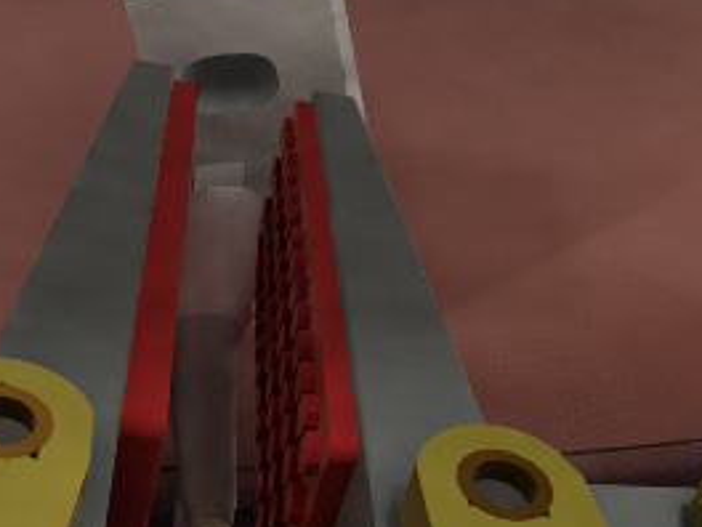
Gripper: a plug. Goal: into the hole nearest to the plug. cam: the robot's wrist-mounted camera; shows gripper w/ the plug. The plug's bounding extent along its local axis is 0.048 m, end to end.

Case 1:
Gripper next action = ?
Swing the plug's rear end 5 degrees nearer to the camera, pivoting on its leading end. Shift the plug 5.6 mm nearer to the camera. Then slide it straight in.
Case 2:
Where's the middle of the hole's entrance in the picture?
[229, 83]
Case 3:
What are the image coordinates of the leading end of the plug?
[221, 167]
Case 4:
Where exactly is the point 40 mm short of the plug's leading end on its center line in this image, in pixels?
[205, 431]
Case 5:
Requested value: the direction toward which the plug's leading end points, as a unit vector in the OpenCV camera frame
[0.02, -0.56, 0.83]
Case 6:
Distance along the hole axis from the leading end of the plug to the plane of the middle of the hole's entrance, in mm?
11.0 mm
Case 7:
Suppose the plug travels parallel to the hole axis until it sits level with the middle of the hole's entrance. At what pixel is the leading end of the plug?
[226, 119]
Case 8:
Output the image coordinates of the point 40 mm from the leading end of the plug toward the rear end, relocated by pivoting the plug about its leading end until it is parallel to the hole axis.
[196, 406]
